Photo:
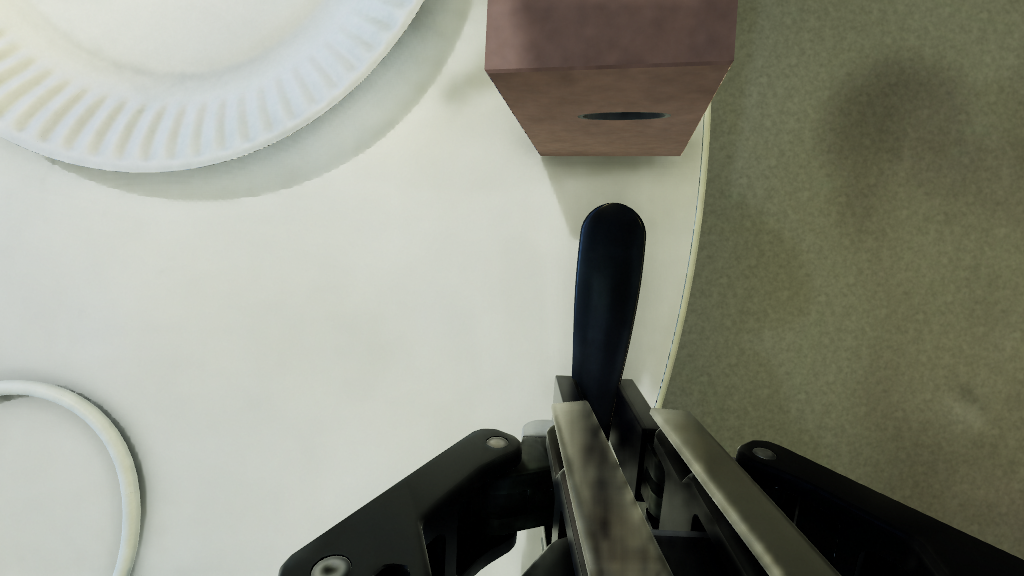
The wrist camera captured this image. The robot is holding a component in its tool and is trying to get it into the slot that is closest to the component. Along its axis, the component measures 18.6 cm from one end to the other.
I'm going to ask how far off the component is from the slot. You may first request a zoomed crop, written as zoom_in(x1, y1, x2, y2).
zoom_in(390, 80, 750, 440)
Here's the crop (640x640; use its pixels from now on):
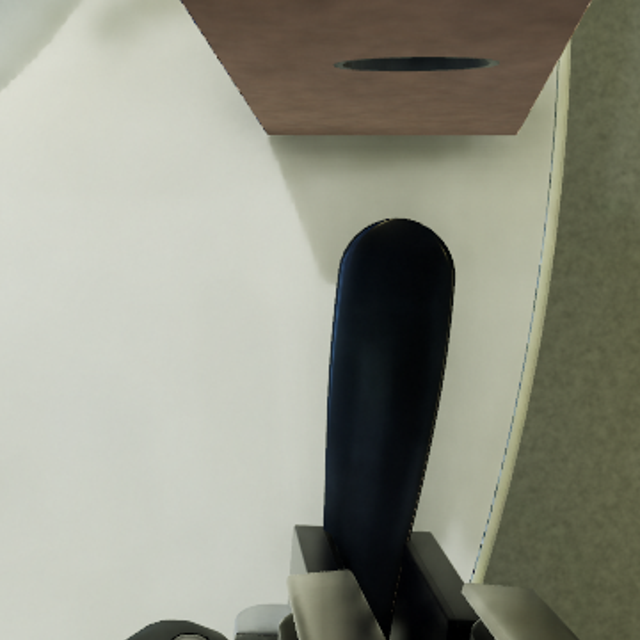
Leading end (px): (400, 218)
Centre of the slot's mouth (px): (415, 64)
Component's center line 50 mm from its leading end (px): (372, 494)
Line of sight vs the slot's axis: 73 degrees
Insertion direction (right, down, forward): [0.05, -1.00, -0.04]
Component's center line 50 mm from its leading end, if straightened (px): (384, 508)
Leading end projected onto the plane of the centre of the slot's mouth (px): (408, 84)
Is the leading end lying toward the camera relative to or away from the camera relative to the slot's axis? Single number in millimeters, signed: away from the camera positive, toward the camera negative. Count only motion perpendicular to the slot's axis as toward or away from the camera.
+10.6
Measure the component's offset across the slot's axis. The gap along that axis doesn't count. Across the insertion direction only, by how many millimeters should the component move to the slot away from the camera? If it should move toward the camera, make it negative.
-10.6 mm
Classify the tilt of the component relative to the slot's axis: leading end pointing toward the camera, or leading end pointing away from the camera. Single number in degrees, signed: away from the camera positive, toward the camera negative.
-9
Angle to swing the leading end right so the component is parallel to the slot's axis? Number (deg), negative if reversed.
-3
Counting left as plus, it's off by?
0.8 mm
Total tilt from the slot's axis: 10 degrees
